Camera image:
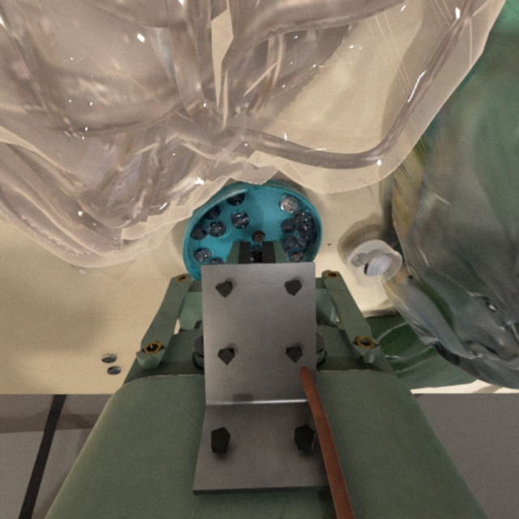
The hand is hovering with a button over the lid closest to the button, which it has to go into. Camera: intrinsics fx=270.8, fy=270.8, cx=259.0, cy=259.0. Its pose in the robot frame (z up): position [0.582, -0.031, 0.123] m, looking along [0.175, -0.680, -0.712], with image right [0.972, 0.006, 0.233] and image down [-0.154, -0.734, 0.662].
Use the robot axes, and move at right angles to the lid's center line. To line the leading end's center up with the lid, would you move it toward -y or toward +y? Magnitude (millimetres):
0 mm
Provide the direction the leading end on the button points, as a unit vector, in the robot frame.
[0.20, -0.17, -0.96]
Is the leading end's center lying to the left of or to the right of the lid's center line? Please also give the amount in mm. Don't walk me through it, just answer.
Left, 1 mm
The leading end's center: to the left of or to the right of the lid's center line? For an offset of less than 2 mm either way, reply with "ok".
ok
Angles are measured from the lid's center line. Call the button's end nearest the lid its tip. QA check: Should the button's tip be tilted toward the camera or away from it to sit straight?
The tip should be tilted 13° toward the camera.
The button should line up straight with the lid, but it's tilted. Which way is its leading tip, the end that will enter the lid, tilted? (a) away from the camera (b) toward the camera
a
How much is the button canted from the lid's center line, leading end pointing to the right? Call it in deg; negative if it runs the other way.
9
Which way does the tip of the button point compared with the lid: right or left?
Right
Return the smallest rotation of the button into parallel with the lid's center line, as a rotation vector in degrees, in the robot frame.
[10, 12, 0]
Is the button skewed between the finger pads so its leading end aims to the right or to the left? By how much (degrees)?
Can't tell exactly from this view: somewhere between 10° left and 39° right. I'd look again from closer, or from another side.
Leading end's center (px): (256, 257)
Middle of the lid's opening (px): (256, 252)
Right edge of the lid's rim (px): (320, 229)
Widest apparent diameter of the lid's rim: 138 px
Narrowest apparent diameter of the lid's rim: 102 px
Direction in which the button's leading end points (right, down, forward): [-0.03, -0.54, 0.84]
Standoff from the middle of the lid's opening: 6 mm
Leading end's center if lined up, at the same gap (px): (257, 257)
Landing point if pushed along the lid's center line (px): (254, 252)
